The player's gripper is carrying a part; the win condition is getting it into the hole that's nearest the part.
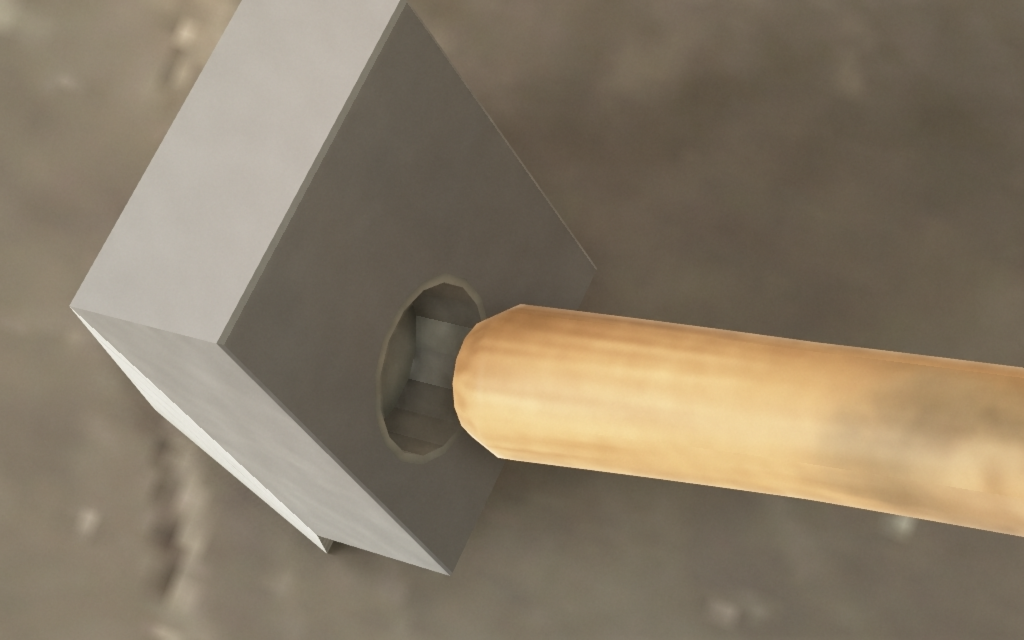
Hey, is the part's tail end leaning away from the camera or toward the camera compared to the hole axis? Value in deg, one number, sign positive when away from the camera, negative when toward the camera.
-1
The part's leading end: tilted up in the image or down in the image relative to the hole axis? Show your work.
Leading end at (486, 379)
50 mm back along its center line: (733, 402)
If it were straight, that would be at (729, 439)
The difference has a component of 36.7 px up in the image
At about 5.96 px/mm, that's 36.7 / 5.96 = 6.2 mm
Its tail end leans asin(6.2 / 50) = 7° that way, so its leading end points down in the image
So: down
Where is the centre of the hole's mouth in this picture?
(433, 369)
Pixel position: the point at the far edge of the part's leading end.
(521, 387)
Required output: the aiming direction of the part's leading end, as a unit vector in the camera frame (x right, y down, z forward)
[-0.83, -0.06, 0.55]
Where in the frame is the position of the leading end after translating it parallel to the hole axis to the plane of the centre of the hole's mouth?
(434, 366)
